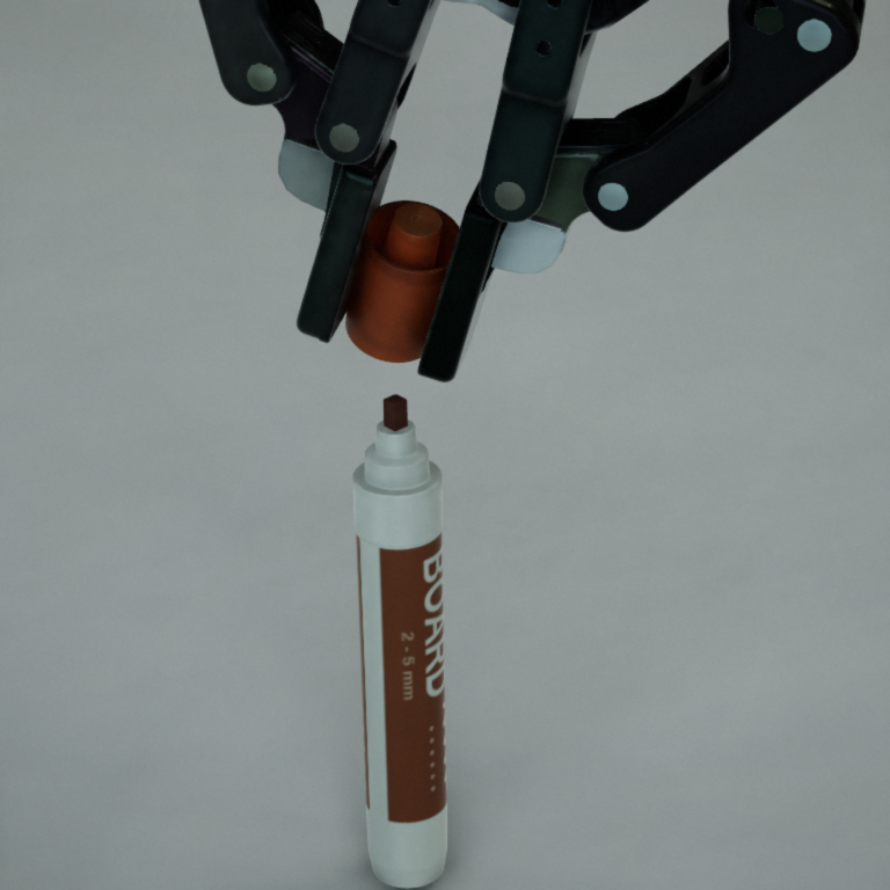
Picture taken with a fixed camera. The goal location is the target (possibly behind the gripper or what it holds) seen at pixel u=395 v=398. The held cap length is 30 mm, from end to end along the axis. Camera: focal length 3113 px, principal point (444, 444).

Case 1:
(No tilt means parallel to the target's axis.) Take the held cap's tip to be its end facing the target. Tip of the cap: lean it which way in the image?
Right
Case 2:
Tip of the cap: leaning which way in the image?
Left
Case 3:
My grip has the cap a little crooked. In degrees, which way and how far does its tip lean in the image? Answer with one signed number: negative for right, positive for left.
10.9°
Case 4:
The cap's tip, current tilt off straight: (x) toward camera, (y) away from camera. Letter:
y
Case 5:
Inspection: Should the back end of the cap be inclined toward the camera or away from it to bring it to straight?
The back end should be inclined 20.4° away from the camera.
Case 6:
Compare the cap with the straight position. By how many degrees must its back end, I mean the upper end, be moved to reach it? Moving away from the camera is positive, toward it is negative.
+20.4°
